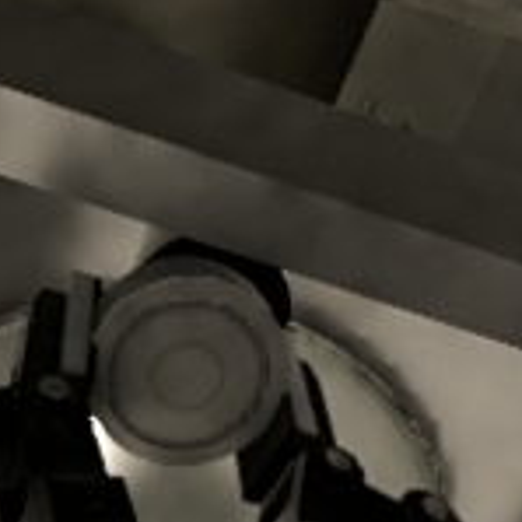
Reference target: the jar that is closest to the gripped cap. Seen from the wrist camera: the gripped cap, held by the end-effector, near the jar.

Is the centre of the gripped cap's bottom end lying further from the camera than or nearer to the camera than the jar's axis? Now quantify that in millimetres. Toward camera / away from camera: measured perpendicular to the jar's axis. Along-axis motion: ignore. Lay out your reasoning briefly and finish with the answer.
Leading end at (178, 351), jar at (208, 310)
Gap along the axis ≈ 32.7 mm
Pushed straight on, it lands at (183, 291)
Its miss has a component of 18.2 px nearer to the camera
Scale that way ≈ 3.75 px/mm
Offset = 18.2 / 3.75 = 4.9 mm
Final answer: 4.9 mm nearer
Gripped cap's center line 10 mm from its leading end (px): (185, 371)
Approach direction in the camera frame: [0.11, -0.48, 0.87]
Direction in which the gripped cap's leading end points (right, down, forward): [-0.06, -0.43, 0.90]
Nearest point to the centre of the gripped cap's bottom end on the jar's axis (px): (207, 373)
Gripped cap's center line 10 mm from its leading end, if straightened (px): (176, 373)
